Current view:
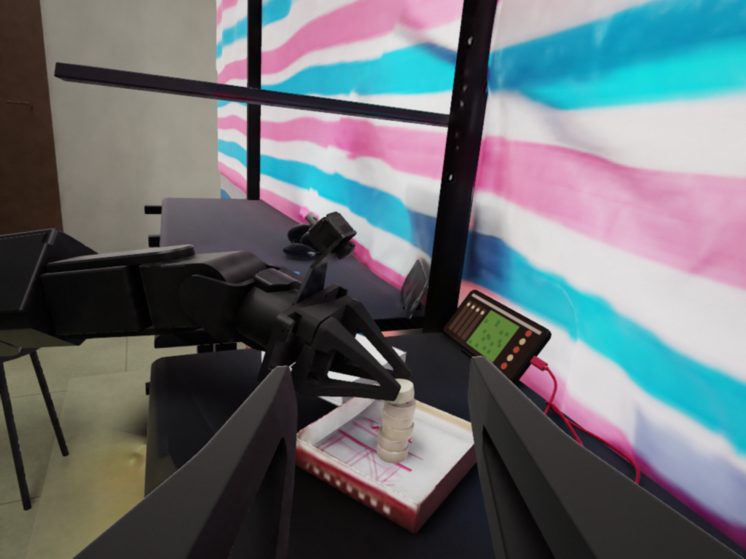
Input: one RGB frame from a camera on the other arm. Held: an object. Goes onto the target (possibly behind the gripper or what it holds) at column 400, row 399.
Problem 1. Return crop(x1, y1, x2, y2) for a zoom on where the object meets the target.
crop(350, 360, 450, 460)
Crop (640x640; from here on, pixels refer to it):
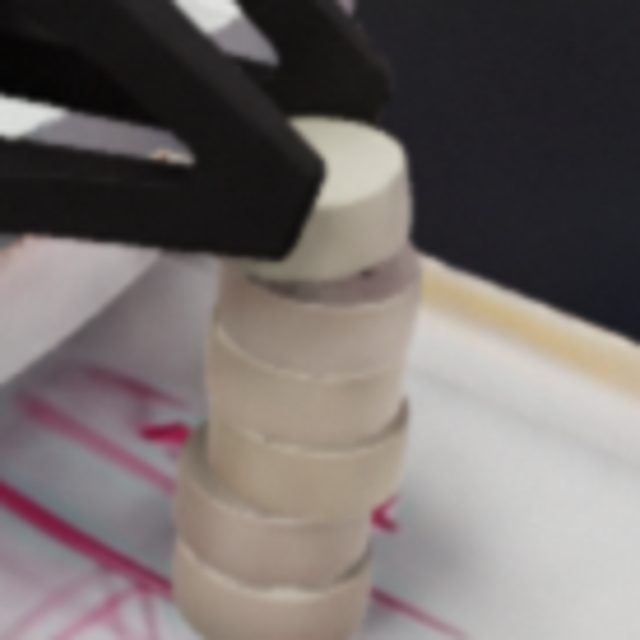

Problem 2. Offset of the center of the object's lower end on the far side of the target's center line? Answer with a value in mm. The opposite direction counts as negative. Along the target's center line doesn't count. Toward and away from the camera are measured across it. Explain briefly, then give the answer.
Leading end at (307, 236), target at (322, 252)
Gap along the axis ≈ 6.0 mm
Pushed straight on, it lands at (303, 277)
Its miss has a component of 27.5 px towards the camera
Scale that way ≈ 3.97 px/mm
Offset = 27.5 / 3.97 = 6.9 mm
Final answer: -6.9

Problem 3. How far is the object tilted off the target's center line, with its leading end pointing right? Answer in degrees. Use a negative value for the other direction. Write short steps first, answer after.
Leading end at (307, 236)
10 mm back along its center line: (302, 163)
If it were straight, that would be at (314, 165)
The difference has a component of 12.5 px left
At about 7.85 px/mm, that's 12.5 / 7.85 = 1.6 mm
Its rear end leans asin(1.6 / 10) = 9° that way, so its leading end points right
Final answer: 9
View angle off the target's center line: 60 deg
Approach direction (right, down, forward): [-0.08, 0.96, 0.28]
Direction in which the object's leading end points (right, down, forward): [0.08, 0.97, 0.22]
